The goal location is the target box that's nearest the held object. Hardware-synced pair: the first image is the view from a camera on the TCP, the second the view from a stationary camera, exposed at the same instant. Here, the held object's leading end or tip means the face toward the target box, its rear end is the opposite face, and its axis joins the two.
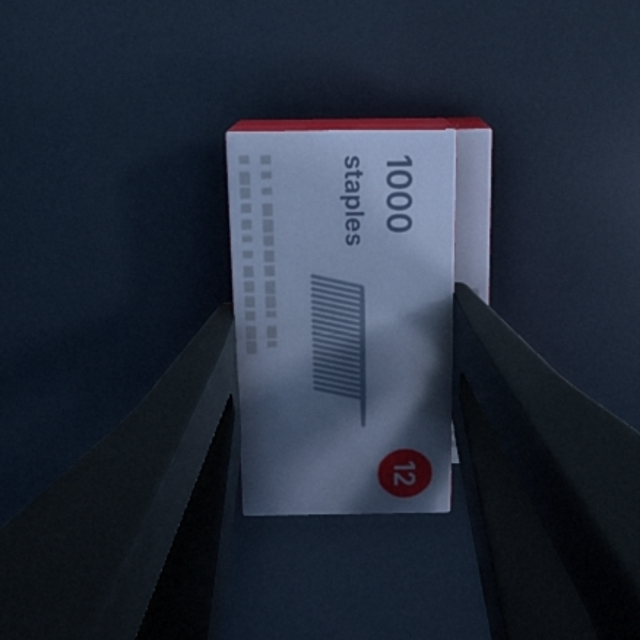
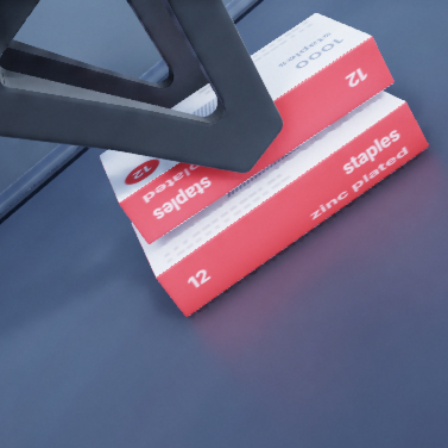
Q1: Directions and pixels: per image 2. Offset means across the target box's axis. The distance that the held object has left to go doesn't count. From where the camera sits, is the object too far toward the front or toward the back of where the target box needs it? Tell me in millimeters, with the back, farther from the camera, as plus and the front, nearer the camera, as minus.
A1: +9 mm
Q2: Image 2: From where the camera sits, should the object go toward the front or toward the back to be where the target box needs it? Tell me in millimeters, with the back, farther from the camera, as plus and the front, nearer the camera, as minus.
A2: -9 mm
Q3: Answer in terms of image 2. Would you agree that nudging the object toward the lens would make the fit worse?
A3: No
